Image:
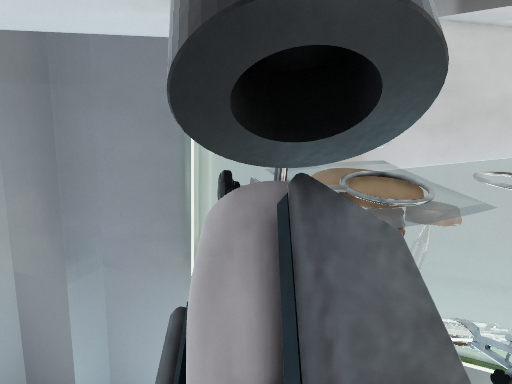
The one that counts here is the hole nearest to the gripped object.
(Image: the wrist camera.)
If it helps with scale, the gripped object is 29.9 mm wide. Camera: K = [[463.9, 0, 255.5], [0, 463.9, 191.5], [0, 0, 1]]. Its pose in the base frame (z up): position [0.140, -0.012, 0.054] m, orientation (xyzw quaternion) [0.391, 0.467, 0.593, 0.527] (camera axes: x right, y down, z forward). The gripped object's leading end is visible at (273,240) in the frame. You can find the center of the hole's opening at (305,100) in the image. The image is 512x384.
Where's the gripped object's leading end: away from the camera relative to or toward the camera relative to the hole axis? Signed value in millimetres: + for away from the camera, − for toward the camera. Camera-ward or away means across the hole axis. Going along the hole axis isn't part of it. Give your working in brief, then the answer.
Leading end at (273,240), hole at (305,100)
Gap along the axis ≈ 25.0 mm
Pushed straight in, it lands at (265,138)
Its miss has a component of 33.1 px away from the camera
Scale that way ≈ 2.71 px/mm
Offset = 33.1 / 2.71 = 12.2 mm
So: 12.2
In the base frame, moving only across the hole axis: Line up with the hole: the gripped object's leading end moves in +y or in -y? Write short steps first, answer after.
Move right ≈ 9.4 mm, along [-0.19, 0.97, -0.14]
Move away from the camera ≈ -12.2 mm, along [0.72, 0.23, 0.66]
y: 9.4 × 0.97 + -12.2 × 0.23 = 6.3 mm
So: +y
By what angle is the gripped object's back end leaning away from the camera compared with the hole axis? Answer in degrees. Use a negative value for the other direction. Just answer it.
-29
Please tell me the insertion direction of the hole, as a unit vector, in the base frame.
[0.67, 0.02, -0.74]
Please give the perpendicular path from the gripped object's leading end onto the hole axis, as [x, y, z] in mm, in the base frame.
[-10.4, 6.3, -9.4]
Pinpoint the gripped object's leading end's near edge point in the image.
(265,179)
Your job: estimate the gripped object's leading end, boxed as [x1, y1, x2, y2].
[201, 179, 345, 291]
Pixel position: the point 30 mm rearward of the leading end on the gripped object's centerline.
(275,368)
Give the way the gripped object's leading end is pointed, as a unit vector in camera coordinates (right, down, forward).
[0.02, -0.56, 0.83]
